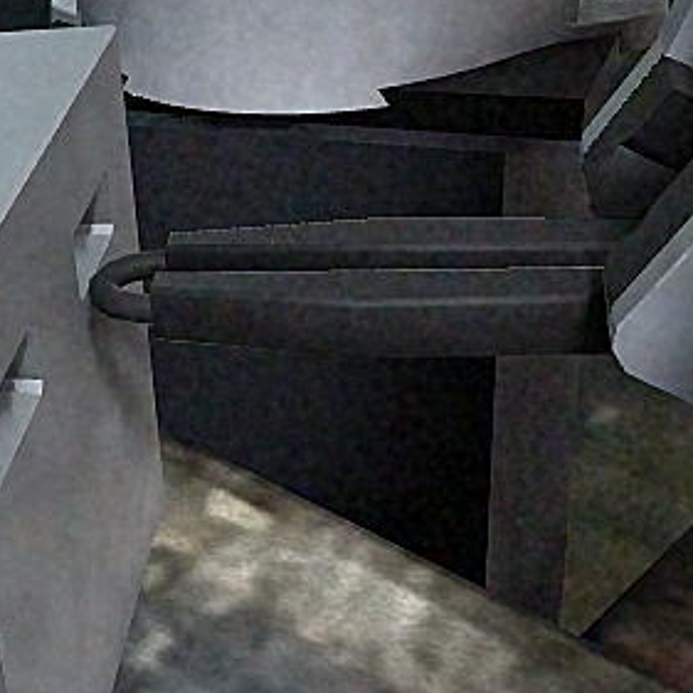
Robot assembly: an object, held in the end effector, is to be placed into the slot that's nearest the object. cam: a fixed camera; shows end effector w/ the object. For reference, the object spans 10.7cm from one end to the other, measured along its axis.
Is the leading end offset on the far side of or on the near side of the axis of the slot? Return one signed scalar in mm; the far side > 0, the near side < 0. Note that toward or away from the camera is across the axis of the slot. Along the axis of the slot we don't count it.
-7.4
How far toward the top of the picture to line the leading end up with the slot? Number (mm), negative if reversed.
7.0
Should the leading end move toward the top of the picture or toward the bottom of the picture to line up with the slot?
up
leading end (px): (88, 285)
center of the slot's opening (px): (94, 234)
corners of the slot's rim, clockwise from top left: (106, 167), (113, 231), (81, 305), (72, 237)
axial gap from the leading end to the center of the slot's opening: 1.1 mm
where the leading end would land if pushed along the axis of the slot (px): (80, 285)
